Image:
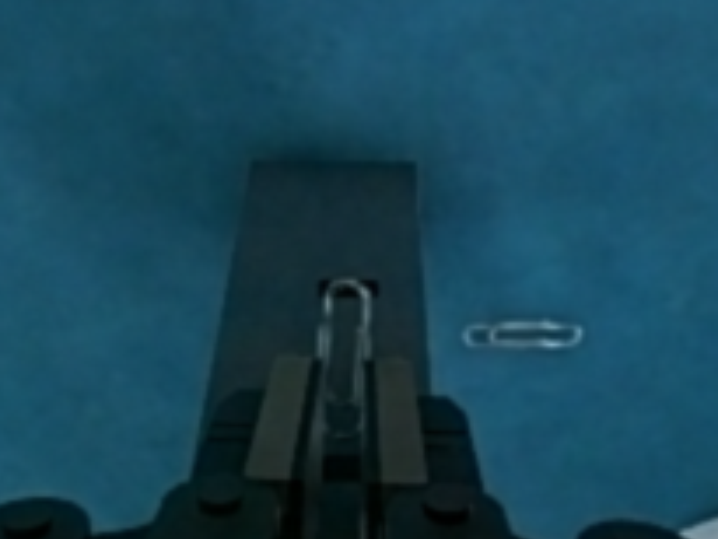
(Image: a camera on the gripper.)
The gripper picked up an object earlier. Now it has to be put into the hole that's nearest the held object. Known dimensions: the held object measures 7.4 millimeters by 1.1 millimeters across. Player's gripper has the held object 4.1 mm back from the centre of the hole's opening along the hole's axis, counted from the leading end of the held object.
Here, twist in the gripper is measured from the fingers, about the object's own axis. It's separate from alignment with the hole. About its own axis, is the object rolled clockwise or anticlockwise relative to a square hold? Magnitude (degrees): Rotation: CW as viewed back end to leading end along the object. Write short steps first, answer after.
Across its leading end, its midline runs from (322, 437) to (362, 442)
Square in the fingers, that would run from (322, 439) to (362, 440)
So it's rolled about 6° clockwise
Final answer: Clockwise, 6°
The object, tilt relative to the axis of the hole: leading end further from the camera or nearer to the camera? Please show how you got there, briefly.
If it were straight, the object would be seen about 43° from end-on
It's seen about 49° from end-on
Its back end leans 49 - 43 = 6° further from the camera, so its leading end points nearer to the camera
Final answer: Nearer
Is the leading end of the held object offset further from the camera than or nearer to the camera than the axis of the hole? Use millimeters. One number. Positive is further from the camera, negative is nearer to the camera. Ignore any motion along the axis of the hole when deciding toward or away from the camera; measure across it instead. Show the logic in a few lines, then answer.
Leading end at (342, 440), hole at (341, 467)
Gap along the axis ≈ 4.1 mm
Pushed straight in, it lands at (342, 459)
Its miss has a component of 8.4 px further from the camera
Scale that way ≈ 5.26 px/mm
Offset = 8.4 / 5.26 = 1.6 mm
Final answer: 1.6
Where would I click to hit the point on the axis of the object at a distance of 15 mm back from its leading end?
(343, 357)
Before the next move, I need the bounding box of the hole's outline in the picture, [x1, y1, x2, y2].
[301, 453, 380, 483]
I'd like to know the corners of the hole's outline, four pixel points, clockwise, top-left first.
(303, 453), (380, 455), (380, 483), (301, 481)
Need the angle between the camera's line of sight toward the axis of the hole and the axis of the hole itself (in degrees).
42°
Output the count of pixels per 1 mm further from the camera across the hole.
5.3
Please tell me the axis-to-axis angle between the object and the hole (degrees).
6°
